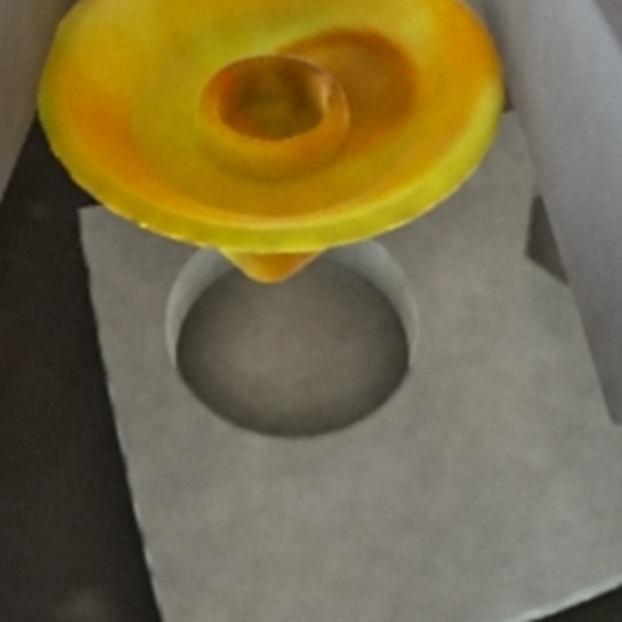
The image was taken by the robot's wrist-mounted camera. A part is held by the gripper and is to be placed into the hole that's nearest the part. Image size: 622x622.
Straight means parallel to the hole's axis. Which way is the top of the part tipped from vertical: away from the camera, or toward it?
away
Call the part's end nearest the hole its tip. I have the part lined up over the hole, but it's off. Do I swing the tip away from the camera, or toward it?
Away from the camera.
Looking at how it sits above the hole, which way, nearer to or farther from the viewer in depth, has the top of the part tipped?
Away from the viewer
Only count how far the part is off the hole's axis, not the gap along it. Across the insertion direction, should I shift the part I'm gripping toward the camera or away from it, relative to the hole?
I should shift it toward the camera.
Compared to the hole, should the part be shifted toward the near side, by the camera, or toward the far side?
Toward the near side, 4.1 mm.
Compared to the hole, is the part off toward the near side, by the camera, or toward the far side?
Toward the far side, 4.1 mm.
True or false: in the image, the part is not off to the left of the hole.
False
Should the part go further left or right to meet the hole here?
right
